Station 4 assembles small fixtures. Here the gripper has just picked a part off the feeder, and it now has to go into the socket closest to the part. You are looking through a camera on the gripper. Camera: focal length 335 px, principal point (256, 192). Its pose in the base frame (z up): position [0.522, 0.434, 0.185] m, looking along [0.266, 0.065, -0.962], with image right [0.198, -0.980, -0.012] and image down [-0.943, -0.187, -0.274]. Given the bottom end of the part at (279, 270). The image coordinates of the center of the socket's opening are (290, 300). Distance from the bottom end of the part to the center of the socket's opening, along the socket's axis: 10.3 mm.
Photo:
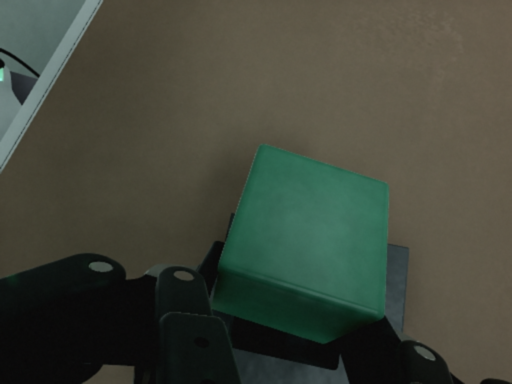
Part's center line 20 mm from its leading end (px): (291, 253)
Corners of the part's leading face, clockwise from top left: (241, 207), (338, 238), (325, 345), (207, 308)
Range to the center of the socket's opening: 16.3 cm
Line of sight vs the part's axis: 24°
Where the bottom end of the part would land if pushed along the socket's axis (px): (278, 271)
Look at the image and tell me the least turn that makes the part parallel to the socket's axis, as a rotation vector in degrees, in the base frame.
[-7, -18, 0]
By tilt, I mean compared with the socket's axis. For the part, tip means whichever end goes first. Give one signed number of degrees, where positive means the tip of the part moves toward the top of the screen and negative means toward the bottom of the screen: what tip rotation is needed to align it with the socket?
16
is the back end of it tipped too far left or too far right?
right
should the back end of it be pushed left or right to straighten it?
left
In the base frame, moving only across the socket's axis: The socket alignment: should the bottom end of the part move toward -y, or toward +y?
-y
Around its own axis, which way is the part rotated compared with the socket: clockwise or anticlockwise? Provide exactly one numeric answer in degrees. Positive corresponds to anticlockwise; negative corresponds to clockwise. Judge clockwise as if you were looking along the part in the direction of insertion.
-5
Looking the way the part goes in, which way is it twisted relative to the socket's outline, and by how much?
Clockwise, 5°
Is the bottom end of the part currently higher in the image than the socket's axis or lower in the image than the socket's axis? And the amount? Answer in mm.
13 mm higher
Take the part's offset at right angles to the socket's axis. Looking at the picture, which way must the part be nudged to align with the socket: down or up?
Down
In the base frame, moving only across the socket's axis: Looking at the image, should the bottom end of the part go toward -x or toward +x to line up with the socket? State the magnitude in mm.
12 mm -x
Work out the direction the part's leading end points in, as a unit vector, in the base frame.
[-0.31, 0.13, -0.94]
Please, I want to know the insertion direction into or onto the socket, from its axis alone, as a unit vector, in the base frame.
[0.00, 0.00, -1.00]
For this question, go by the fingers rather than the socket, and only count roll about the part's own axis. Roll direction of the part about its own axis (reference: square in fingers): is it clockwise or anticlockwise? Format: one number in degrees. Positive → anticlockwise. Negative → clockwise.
0
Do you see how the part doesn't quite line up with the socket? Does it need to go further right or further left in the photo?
It needs to go further right.
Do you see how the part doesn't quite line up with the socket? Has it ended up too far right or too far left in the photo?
It's ended up too far left.
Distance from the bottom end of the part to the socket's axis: 14 mm
